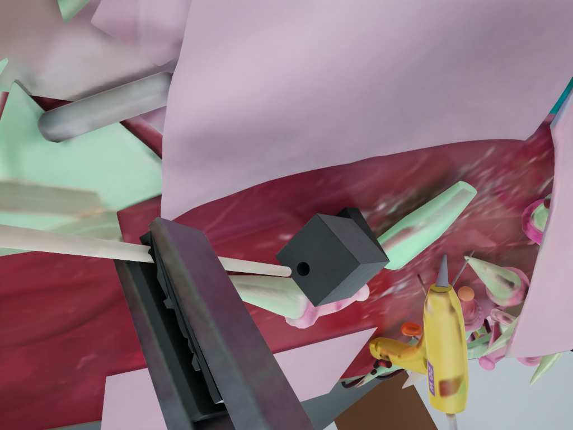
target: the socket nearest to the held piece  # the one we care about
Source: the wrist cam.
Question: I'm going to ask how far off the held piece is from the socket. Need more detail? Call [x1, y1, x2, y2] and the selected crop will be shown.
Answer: [240, 230, 340, 330]
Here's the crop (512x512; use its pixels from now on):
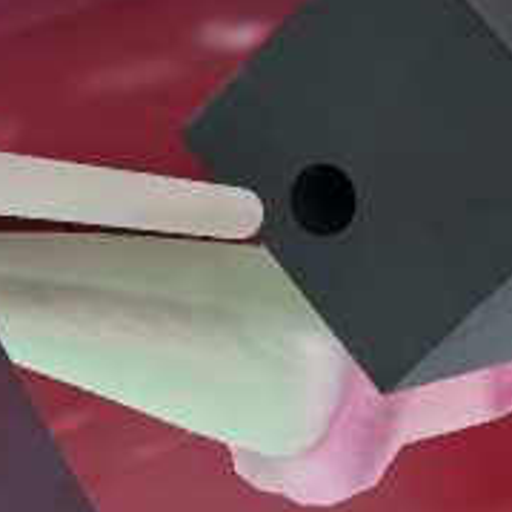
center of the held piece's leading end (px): (242, 213)
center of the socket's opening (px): (322, 199)
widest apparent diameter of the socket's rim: 73 px
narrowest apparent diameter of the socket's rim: 65 px
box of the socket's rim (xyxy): [290, 163, 355, 236]
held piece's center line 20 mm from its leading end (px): (136, 200)
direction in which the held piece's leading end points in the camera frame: [0.41, 0.16, 0.90]
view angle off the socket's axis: 25 deg
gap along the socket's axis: 20.2 mm
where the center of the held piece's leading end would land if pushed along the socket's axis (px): (341, 204)
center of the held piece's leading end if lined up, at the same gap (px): (221, 209)

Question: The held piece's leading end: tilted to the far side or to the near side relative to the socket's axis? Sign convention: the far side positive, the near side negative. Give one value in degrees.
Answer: 3

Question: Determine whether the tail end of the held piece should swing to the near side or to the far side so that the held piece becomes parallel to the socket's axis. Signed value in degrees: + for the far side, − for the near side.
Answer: 3

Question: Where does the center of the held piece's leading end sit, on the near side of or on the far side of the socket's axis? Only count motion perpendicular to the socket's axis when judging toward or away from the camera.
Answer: near side

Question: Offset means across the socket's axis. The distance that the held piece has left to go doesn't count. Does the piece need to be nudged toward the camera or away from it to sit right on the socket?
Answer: Away from it
